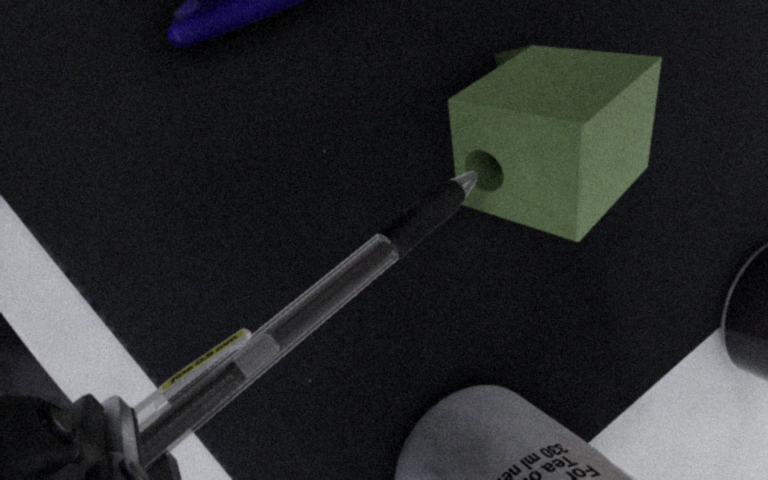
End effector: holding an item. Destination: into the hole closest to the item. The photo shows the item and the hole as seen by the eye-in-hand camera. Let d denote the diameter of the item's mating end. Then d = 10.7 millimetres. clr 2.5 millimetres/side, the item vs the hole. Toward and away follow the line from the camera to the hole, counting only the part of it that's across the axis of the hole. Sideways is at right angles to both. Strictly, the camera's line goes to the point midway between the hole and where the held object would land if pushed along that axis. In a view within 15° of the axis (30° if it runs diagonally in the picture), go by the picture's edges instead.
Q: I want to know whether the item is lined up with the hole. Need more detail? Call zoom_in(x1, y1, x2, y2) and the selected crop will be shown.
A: zoom_in(400, 80, 550, 230)
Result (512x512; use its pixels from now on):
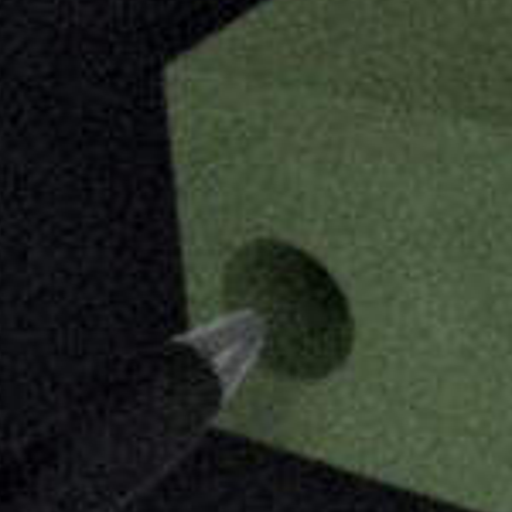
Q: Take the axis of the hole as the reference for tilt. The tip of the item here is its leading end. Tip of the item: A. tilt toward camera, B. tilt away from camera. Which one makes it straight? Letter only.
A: B
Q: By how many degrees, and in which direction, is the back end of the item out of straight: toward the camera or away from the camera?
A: 8.8°, away from the camera
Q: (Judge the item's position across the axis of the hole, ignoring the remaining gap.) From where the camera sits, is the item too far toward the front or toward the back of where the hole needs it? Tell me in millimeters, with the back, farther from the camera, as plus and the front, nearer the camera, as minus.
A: -3 mm
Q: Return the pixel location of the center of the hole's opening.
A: [285, 310]
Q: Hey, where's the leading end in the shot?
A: [253, 325]
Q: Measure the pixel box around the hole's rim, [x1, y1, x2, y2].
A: [221, 239, 352, 379]
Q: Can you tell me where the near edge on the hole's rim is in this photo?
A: [331, 274]
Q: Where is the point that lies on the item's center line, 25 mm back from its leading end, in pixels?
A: [74, 471]
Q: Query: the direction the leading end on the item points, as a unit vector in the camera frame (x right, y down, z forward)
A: [0.72, -0.58, 0.39]
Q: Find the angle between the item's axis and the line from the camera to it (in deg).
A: 55.5 degrees
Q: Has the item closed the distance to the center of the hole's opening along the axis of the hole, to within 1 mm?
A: no
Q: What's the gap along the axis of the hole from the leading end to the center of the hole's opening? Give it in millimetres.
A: 8 mm
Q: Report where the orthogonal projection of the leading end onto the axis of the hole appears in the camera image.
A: [239, 347]
